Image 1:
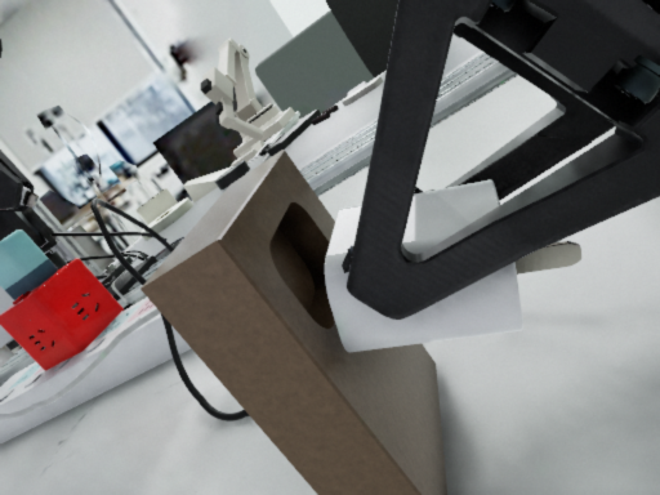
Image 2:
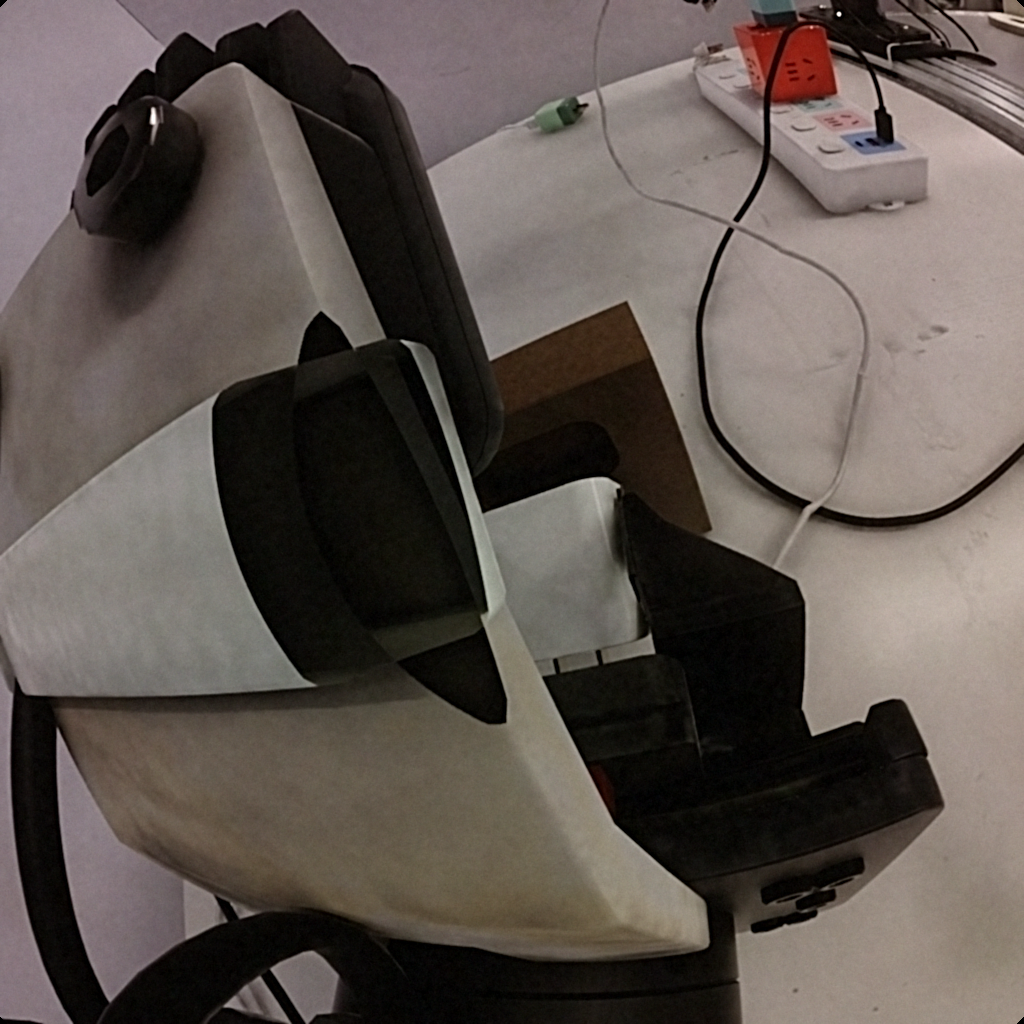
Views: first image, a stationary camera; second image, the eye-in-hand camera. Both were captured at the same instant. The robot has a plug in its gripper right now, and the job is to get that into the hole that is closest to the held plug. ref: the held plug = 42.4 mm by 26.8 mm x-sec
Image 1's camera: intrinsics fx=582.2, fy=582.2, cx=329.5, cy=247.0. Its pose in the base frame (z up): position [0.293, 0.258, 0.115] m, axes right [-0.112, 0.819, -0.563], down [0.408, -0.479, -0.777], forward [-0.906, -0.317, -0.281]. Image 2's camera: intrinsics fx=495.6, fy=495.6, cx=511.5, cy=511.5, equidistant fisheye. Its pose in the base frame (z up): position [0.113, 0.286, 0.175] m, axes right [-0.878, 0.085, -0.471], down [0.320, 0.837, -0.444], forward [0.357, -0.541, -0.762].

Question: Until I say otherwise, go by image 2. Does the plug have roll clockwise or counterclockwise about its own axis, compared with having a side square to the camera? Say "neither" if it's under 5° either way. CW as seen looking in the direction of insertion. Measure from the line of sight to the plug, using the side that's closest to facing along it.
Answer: Counterclockwise
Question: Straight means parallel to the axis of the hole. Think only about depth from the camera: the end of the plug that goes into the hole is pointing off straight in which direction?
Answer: Toward the camera
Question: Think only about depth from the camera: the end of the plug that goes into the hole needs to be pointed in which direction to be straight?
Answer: Away from the camera
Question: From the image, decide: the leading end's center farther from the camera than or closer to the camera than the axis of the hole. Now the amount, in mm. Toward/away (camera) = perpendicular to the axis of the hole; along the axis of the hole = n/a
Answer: Farther, 8.1 mm
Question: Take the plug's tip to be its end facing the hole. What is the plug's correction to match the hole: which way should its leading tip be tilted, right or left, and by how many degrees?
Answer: Right, 5 degrees
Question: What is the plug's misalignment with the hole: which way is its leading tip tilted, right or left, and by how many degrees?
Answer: Left, 5 degrees
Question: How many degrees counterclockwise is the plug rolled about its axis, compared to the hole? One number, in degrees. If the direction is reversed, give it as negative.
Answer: 4
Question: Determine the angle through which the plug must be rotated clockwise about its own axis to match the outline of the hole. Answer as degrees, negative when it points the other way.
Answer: 4
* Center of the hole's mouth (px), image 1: x=310, y=260
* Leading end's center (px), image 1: x=344, y=275
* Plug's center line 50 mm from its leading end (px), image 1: x=540, y=244
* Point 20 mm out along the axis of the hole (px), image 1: x=372, y=224
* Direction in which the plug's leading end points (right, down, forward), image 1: [-0.96, 0.16, 0.23]
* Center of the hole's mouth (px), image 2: x=541, y=469
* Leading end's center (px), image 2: x=545, y=504
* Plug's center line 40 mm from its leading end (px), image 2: x=577, y=643
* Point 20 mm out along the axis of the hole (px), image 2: x=550, y=531
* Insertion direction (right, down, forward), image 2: [-0.09, -0.84, 0.54]
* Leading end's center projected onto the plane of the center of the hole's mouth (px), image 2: x=542, y=486
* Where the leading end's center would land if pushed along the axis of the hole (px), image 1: x=324, y=286
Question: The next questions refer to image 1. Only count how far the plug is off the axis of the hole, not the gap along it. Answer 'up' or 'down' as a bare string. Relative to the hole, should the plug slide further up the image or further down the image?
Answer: up
